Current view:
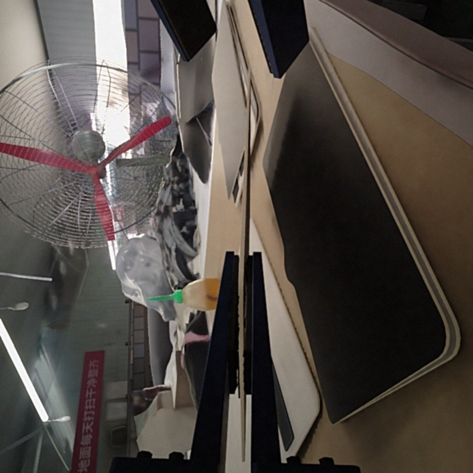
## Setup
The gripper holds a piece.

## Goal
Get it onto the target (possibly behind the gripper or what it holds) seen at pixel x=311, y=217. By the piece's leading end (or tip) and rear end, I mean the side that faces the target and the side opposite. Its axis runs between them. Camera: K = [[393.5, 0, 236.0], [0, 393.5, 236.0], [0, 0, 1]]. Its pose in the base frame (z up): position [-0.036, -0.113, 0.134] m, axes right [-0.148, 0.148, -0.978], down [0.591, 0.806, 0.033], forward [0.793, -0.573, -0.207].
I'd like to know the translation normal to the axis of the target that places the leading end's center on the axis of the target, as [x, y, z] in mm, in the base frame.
[-7.7, -8.2, 0.0]
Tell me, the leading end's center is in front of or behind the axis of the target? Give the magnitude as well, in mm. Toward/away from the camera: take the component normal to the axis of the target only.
Behind, 1 mm
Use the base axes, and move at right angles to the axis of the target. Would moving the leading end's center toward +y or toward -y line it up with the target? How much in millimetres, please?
-y, 8 mm
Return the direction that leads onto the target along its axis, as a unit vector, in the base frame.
[0.00, 0.00, -1.00]
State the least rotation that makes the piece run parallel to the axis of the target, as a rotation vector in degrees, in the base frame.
[-10, -10, 0]
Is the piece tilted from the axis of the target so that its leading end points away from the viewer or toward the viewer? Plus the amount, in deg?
Toward, 14 degrees
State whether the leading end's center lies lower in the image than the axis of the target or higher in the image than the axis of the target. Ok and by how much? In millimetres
Lower, 11 mm
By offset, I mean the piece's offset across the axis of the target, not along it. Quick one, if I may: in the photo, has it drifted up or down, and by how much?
Down, 11 mm
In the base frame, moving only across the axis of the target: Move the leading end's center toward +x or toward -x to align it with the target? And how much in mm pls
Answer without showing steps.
-x, 8 mm
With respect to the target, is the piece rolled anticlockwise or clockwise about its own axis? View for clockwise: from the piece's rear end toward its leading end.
Anticlockwise
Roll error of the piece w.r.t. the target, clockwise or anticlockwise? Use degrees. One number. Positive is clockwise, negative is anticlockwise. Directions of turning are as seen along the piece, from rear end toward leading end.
-14
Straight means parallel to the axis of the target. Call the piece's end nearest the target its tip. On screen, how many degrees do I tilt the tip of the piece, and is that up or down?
2°, up
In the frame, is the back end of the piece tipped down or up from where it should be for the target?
up
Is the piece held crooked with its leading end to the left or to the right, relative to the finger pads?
Right
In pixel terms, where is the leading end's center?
(248, 233)
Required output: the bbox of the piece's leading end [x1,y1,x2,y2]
[243, 68, 250, 453]
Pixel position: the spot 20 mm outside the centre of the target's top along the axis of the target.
(288, 218)
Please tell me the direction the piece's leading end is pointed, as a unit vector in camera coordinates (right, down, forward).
[1.00, 0.01, -0.04]
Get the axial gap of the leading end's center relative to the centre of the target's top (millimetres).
53 mm
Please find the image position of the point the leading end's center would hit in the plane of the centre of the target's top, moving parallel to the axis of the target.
(311, 231)
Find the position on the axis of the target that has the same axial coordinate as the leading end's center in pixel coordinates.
(248, 219)
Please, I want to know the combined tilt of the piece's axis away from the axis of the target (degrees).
15 degrees
